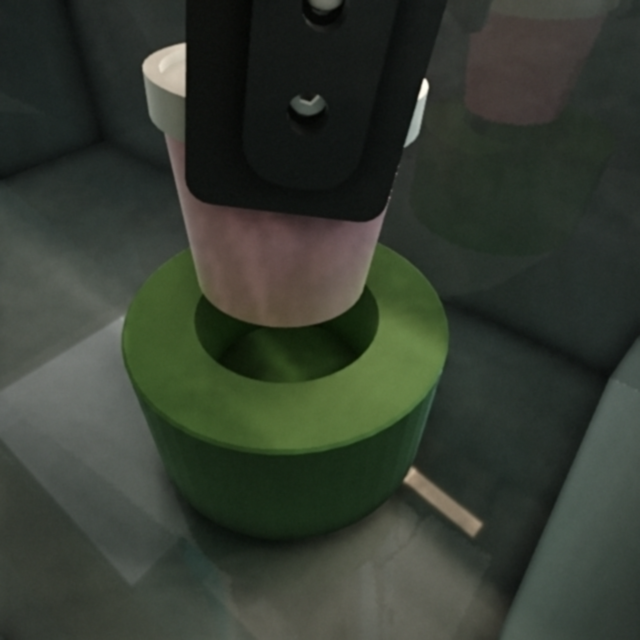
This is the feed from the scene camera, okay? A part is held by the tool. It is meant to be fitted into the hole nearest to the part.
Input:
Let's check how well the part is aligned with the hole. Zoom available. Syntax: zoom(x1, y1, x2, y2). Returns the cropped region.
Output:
zoom(150, 120, 490, 460)
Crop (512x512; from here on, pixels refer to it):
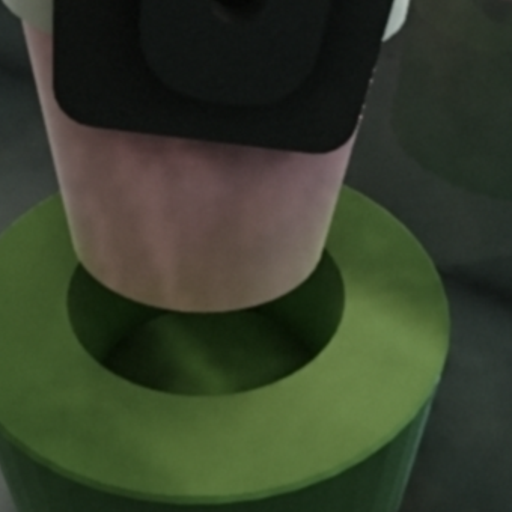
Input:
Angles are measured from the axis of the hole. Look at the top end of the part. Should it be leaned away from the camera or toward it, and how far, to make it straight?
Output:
Toward the camera, 3 degrees
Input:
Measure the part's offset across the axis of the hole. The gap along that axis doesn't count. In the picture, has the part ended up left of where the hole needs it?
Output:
Yes
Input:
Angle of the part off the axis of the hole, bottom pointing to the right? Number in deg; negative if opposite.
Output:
-3
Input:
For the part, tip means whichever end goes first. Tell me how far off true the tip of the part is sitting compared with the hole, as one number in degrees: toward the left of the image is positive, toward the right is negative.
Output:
3°
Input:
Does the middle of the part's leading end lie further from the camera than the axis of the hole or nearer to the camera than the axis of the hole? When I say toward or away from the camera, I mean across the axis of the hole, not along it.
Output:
Further
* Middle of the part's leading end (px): (199, 230)
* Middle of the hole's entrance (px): (207, 287)
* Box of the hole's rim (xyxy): [67, 204, 344, 396]
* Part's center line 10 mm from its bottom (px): (201, 181)
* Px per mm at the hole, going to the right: 5.5
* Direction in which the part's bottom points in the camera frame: [-0.08, 0.76, 0.65]
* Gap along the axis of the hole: 9.5 mm
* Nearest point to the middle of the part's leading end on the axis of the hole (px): (206, 247)
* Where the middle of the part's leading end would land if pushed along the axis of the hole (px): (201, 270)
